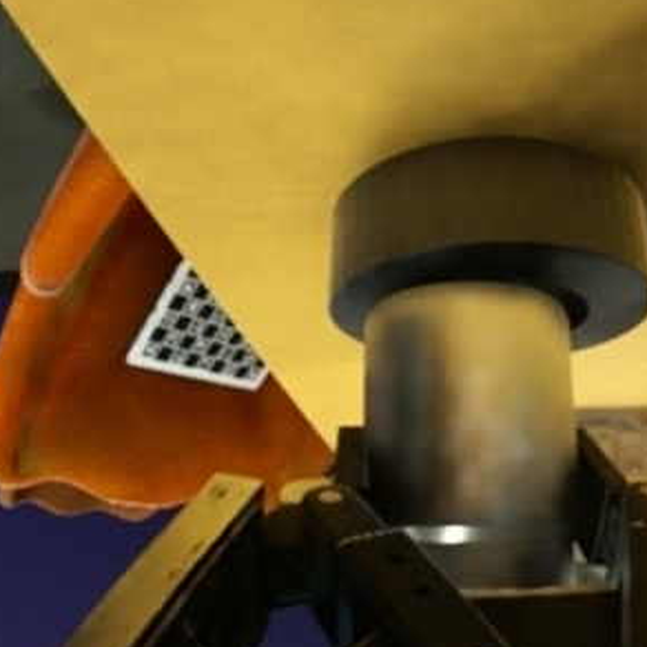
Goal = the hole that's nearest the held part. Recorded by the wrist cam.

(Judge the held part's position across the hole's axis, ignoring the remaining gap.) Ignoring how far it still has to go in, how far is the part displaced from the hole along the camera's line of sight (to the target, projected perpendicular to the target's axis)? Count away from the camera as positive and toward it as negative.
-15.6 mm

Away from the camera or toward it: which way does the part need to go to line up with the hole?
away

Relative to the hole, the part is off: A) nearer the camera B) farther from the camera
A

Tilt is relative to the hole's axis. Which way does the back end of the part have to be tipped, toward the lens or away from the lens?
Toward the lens

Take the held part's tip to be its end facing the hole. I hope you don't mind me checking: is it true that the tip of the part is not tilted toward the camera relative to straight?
No

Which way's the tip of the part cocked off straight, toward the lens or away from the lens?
Toward

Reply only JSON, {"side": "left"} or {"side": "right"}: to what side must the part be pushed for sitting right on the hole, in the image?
{"side": "right"}
